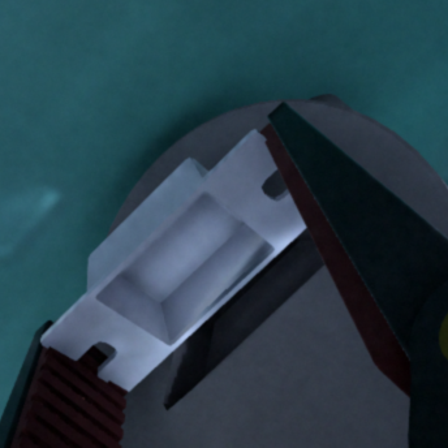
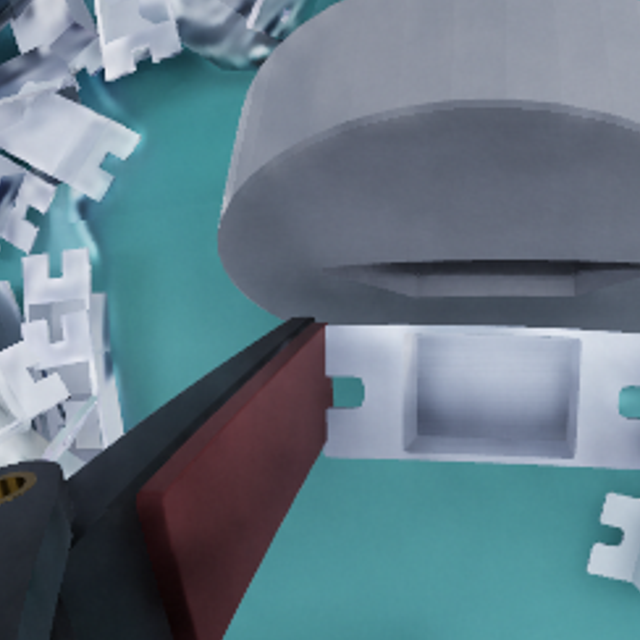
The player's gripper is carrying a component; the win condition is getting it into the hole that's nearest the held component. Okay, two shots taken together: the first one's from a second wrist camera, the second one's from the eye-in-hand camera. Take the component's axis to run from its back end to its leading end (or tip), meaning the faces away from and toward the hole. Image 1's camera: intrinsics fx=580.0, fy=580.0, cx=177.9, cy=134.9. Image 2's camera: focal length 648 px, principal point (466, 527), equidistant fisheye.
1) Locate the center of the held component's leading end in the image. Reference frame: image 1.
(219, 282)

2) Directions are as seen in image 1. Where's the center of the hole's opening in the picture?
(243, 296)

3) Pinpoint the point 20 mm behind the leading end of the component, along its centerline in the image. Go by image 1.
(154, 232)

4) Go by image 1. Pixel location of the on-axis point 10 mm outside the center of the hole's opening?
(219, 287)

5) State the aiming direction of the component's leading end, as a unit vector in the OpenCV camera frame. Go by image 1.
[0.70, 0.62, 0.36]

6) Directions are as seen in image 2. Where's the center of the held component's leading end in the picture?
(493, 323)

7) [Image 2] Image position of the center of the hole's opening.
(493, 278)

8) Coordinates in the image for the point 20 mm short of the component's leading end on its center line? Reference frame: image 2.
(490, 428)

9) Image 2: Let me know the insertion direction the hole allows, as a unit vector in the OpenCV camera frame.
[0.01, -1.00, 0.06]

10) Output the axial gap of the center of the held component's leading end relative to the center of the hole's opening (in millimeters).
8 mm

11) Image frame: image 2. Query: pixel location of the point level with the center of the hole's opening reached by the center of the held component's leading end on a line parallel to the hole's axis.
(493, 283)

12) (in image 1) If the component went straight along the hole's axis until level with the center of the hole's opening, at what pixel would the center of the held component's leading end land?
(239, 290)

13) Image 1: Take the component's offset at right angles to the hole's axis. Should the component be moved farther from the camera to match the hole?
No

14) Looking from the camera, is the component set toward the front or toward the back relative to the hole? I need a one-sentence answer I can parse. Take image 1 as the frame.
It is set toward the back.

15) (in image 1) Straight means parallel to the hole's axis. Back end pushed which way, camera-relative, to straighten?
Toward the camera.

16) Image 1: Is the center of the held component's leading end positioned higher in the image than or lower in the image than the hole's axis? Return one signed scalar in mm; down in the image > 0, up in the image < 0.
-1

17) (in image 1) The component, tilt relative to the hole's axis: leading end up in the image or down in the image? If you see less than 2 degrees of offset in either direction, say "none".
Down

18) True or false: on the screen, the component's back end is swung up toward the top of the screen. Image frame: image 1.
True
